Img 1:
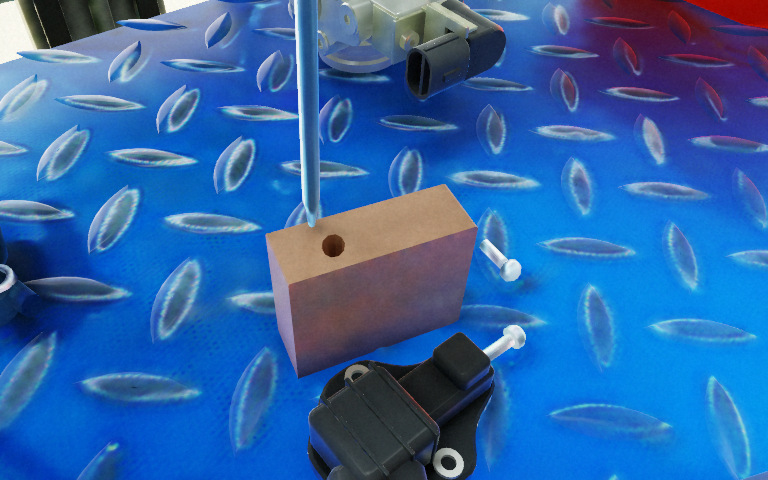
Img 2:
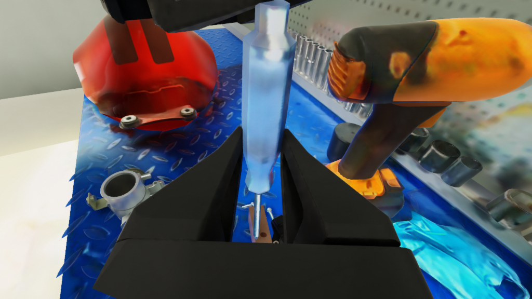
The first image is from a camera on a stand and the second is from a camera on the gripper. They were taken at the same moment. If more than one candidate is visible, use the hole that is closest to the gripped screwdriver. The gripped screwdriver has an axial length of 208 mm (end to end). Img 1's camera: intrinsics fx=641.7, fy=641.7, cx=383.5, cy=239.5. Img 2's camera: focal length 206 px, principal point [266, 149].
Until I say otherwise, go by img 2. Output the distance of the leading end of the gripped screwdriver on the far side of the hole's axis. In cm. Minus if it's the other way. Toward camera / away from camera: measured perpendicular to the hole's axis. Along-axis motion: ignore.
-0.49
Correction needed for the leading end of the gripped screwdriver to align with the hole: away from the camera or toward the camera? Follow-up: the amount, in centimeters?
0.49 cm away
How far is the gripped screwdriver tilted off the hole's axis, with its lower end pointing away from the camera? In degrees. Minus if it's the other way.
0
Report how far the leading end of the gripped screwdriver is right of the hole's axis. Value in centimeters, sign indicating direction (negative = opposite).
-0.74
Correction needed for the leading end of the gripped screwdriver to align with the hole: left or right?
right
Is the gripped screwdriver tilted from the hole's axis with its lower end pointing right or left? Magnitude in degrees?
0°
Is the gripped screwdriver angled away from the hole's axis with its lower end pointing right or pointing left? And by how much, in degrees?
0°
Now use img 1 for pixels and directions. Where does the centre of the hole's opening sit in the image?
[333, 245]
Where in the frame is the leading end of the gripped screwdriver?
[312, 223]
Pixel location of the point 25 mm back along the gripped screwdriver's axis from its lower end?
[307, 143]
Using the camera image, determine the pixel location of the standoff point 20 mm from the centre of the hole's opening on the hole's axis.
[331, 183]
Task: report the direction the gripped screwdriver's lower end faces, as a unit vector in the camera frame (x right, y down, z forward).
[-0.04, 0.69, 0.73]
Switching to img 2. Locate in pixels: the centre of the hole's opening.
[263, 234]
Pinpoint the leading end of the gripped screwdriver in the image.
[256, 238]
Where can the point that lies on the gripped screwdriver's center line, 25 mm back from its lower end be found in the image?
[256, 228]
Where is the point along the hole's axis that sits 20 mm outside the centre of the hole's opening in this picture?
[264, 226]
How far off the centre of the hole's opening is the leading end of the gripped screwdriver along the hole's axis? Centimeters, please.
0.01 cm
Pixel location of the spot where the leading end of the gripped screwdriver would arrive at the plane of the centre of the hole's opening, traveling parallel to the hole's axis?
[256, 238]
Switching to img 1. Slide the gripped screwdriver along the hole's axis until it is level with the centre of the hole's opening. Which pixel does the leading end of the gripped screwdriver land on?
[312, 224]
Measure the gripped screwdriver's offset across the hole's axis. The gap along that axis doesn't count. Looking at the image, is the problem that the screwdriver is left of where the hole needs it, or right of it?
It's left of it.
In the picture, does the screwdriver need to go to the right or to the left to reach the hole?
It needs to go to the right.
